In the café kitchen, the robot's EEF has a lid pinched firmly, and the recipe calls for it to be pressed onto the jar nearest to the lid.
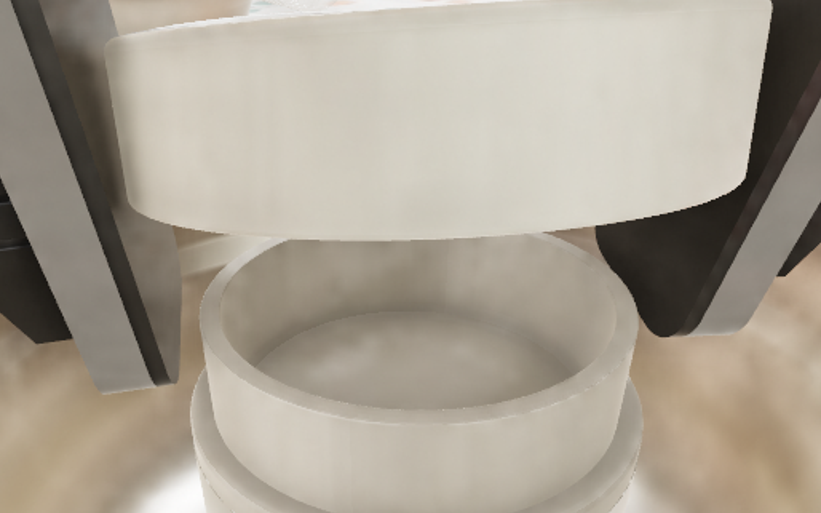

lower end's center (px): [420, 173]
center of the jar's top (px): [412, 293]
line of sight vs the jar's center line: 61.9 deg
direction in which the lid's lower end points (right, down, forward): [0.06, 0.92, 0.40]
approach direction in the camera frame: [0.04, 0.82, 0.56]
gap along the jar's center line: 12.9 mm
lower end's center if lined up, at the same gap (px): [415, 166]
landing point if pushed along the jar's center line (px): [416, 301]
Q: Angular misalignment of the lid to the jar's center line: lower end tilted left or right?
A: right
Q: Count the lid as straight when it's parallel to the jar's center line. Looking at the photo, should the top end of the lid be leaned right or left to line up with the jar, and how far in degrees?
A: Right, 2.2°
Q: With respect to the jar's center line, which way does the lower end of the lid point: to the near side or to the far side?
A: near side
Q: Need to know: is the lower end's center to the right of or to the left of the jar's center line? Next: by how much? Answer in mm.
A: right, 0.5 mm
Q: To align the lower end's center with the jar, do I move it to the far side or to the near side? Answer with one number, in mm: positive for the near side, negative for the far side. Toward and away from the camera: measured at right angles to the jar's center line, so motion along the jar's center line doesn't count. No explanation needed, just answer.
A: -1.7
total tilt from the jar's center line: 11.0 deg
